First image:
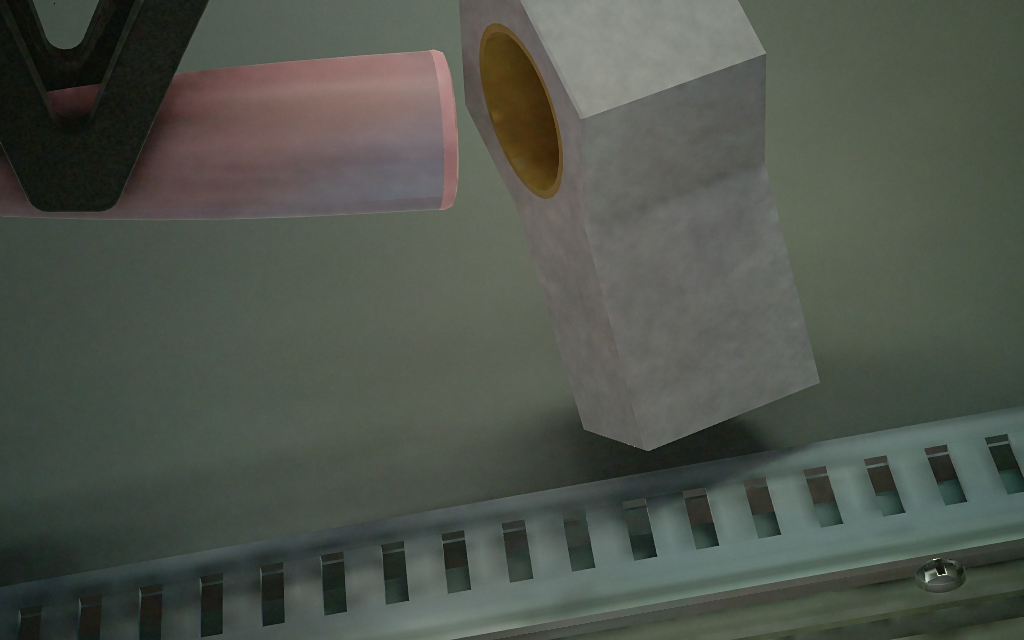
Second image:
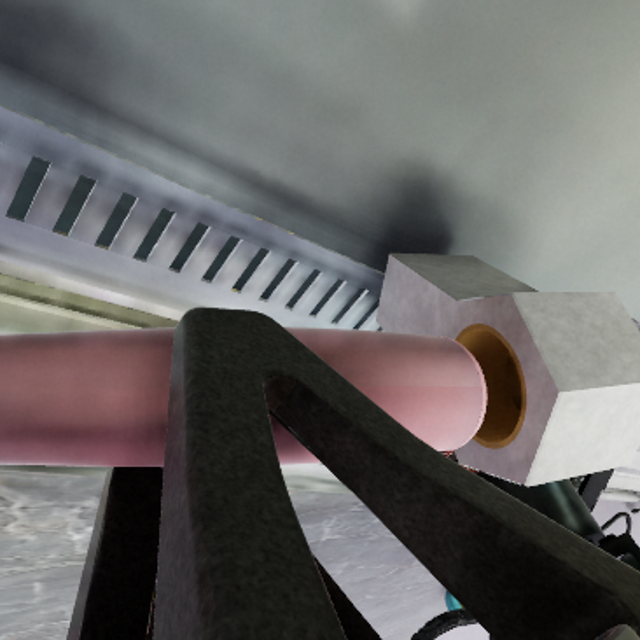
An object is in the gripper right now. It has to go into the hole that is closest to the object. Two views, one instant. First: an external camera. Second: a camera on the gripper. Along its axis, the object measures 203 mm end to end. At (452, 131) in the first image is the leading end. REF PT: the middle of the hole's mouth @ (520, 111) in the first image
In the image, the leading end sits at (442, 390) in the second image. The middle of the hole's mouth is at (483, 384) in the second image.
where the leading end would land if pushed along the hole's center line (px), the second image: (484, 385)
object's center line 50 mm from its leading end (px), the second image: (280, 404)
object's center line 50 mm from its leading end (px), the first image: (165, 136)
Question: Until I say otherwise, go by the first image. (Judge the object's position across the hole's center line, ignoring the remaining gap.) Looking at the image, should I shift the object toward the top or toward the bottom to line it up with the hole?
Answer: Shift it toward the bottom of the image.
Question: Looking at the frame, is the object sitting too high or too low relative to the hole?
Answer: Too high
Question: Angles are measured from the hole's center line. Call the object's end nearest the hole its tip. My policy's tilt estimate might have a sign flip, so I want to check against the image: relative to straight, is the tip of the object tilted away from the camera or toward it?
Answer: The tip is tilted toward the camera.
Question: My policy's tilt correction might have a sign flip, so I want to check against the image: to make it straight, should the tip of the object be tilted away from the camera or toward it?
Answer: The tip should be tilted away from the camera.
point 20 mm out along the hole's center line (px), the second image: (417, 391)
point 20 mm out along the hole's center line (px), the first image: (419, 147)
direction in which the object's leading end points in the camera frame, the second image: [0.69, 0.08, 0.72]
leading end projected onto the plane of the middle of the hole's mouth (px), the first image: (519, 108)
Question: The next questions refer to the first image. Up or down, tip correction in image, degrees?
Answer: Up 18°
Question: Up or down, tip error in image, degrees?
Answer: Down 18°
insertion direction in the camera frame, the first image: [0.88, -0.33, 0.33]
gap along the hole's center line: 13.2 mm
